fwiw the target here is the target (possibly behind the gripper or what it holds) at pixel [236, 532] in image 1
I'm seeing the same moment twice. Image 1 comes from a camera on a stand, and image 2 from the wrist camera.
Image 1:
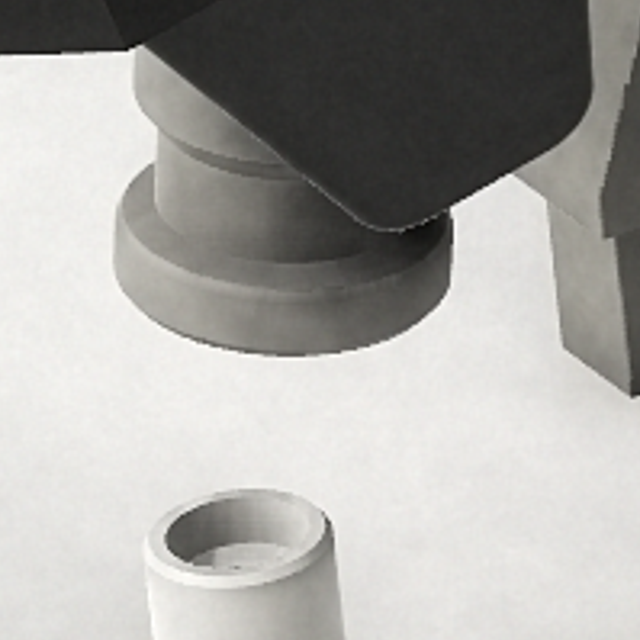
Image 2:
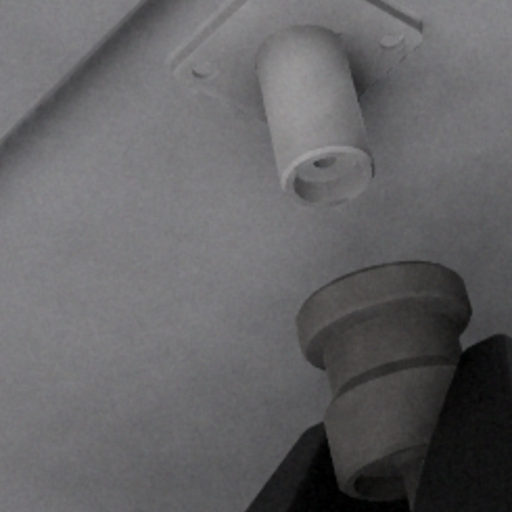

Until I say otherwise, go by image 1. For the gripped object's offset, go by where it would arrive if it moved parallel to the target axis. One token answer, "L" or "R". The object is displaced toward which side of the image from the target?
R

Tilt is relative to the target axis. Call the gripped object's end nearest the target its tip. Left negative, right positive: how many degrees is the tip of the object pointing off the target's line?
-8°

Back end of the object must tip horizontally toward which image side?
Left

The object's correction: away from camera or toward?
Toward the camera.

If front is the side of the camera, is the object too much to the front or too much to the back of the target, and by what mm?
Too much to the back, 1.1 mm.
